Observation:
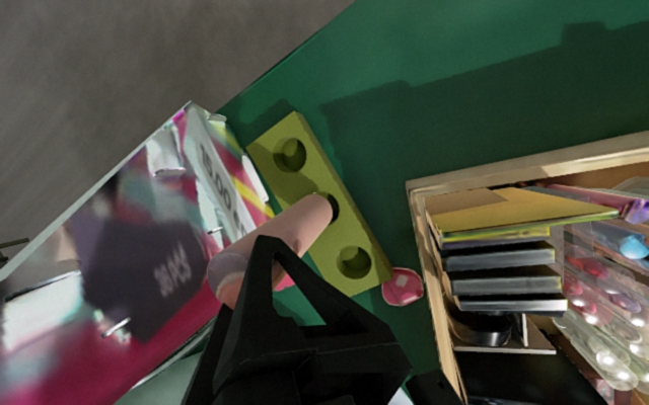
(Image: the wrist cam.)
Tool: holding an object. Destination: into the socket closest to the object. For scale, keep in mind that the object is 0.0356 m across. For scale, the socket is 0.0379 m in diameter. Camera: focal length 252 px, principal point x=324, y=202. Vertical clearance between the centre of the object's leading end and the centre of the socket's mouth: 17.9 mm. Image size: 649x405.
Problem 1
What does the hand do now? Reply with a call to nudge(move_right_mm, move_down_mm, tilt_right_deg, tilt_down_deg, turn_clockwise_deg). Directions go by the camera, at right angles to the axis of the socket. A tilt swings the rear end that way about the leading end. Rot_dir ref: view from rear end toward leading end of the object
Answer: nudge(1.3, 1.5, 2, -4, 0)
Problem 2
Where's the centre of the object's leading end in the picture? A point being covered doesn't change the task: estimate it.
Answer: x=315, y=211
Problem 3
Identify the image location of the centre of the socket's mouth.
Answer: x=321, y=209
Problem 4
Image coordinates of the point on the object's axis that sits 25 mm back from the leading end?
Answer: x=306, y=219
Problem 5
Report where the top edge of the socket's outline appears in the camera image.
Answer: x=321, y=191
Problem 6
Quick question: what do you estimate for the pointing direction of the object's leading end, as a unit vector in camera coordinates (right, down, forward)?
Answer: [0.29, -0.26, 0.92]
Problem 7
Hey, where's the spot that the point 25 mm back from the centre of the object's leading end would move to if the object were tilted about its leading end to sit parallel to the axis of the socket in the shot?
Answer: x=307, y=217
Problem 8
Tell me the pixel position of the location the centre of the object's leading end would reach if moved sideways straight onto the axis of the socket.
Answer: x=316, y=213
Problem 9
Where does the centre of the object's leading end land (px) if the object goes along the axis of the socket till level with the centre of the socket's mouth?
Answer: x=320, y=207
